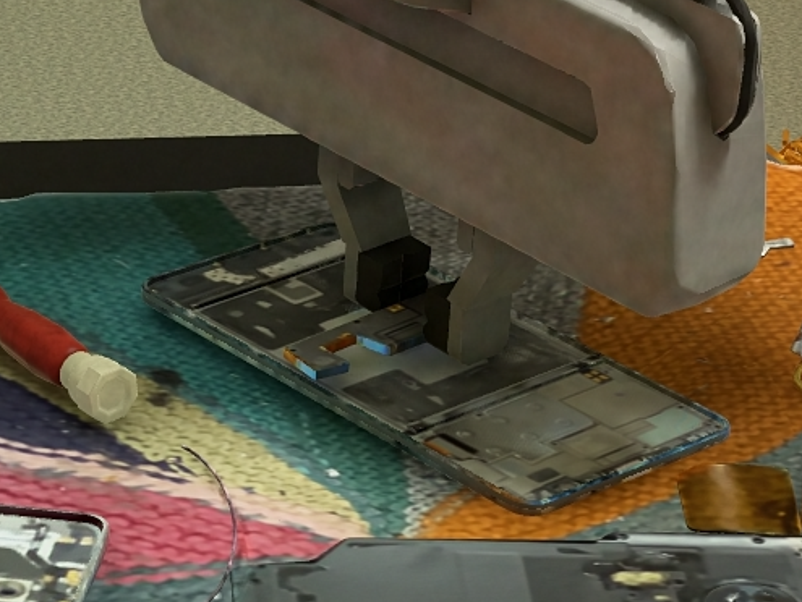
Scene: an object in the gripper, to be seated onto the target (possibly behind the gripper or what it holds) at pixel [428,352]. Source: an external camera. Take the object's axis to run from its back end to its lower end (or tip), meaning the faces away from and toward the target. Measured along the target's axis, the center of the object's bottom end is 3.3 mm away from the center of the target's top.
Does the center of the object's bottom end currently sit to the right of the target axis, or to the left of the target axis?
left

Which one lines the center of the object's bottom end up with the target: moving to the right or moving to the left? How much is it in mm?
9.9 mm right

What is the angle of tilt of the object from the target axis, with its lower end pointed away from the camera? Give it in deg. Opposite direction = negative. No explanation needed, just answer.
1

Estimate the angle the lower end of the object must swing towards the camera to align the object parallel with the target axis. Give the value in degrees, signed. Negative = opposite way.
1

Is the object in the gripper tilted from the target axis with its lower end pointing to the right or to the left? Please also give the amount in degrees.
1 degree right

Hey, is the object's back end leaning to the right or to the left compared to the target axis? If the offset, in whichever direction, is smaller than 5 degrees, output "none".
none

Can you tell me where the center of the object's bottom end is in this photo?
(392, 334)

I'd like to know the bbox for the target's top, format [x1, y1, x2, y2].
[130, 214, 742, 510]

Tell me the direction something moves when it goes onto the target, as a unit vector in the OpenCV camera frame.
[-0.06, 0.91, 0.42]

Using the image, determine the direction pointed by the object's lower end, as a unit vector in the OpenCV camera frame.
[-0.04, 0.90, 0.44]

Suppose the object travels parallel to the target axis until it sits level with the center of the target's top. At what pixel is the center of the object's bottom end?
(391, 345)
